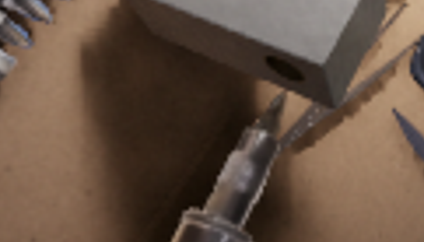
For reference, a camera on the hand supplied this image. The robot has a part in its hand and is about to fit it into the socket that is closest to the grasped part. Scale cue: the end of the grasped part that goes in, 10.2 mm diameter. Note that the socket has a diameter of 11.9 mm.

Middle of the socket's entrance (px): (284, 69)
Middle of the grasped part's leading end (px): (285, 92)
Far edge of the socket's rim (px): (281, 75)
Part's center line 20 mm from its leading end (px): (253, 157)
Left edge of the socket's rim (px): (265, 58)
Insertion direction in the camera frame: [0.44, -0.79, 0.41]
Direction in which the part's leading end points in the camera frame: [0.37, -0.79, 0.50]
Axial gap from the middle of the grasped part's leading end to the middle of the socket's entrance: 3 mm
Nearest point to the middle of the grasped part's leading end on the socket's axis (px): (278, 79)
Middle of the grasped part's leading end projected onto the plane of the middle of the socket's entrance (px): (290, 82)
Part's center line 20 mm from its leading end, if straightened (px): (248, 156)

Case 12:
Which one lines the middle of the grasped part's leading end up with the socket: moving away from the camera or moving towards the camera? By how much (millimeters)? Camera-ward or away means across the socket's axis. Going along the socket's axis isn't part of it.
Unclear from this view: probably between 15 mm towards and 3 mm towards. I'd look again from closer, or from another side.

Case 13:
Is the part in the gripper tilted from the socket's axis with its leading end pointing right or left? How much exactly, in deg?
3° left

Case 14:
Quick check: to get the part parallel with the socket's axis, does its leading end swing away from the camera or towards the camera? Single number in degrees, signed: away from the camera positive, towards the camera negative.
-6
